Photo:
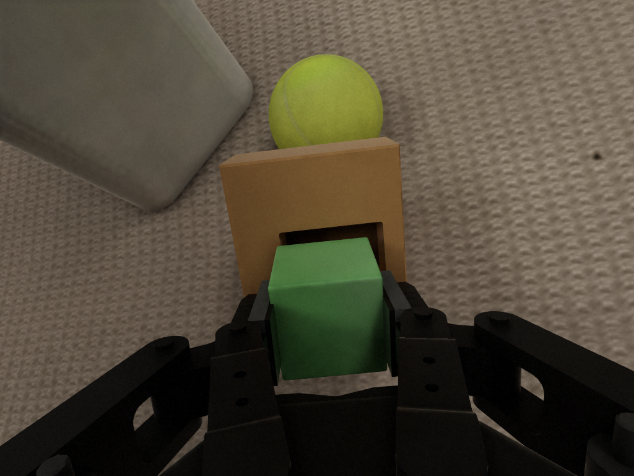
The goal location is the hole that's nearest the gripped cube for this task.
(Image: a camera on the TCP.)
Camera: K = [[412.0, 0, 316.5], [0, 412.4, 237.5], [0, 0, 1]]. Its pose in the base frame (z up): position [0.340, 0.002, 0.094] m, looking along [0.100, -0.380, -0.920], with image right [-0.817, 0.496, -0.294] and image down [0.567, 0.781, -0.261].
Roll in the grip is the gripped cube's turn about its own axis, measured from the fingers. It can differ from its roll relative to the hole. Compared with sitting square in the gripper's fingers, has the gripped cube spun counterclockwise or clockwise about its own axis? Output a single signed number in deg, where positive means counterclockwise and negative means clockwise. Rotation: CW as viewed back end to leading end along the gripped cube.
1
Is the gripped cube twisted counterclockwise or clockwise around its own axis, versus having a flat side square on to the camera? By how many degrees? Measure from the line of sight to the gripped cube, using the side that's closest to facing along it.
1° counterclockwise
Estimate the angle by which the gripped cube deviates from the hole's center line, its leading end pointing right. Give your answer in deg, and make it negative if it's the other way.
-1
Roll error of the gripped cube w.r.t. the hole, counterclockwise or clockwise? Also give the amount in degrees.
1° clockwise
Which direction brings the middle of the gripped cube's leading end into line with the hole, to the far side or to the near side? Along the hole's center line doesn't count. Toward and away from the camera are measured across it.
near side
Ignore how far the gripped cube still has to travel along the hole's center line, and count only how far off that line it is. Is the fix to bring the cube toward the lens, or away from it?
Toward the lens, 2 mm.
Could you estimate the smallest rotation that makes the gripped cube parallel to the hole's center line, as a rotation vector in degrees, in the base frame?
[2, -1, 0]
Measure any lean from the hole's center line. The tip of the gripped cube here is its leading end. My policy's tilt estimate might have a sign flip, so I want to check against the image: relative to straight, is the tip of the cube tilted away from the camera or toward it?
The tip is tilted toward the camera.
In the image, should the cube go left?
No
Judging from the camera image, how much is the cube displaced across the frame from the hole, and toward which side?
4 mm toward the left
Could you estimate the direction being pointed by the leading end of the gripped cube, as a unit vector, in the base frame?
[-0.09, -0.64, -0.77]
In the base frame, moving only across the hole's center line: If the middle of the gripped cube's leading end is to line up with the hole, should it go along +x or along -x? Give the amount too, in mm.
5 mm -x
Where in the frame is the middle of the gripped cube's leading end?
(326, 282)
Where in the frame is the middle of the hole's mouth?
(335, 275)
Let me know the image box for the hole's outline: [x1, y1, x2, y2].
[278, 221, 389, 324]
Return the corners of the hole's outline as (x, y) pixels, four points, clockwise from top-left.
(278, 233), (382, 221), (389, 314), (292, 324)
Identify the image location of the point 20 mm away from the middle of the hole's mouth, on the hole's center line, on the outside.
(338, 297)
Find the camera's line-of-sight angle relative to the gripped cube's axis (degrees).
27
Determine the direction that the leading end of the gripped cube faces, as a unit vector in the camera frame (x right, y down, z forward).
[-0.01, -0.35, 0.94]
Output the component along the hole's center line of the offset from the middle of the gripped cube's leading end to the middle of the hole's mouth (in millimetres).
1
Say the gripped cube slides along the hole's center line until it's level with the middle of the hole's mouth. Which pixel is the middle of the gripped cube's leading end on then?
(326, 280)
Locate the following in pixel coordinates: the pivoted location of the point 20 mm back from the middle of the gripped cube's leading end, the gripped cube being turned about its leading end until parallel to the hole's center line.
(327, 305)
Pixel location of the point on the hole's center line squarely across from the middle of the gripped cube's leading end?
(335, 276)
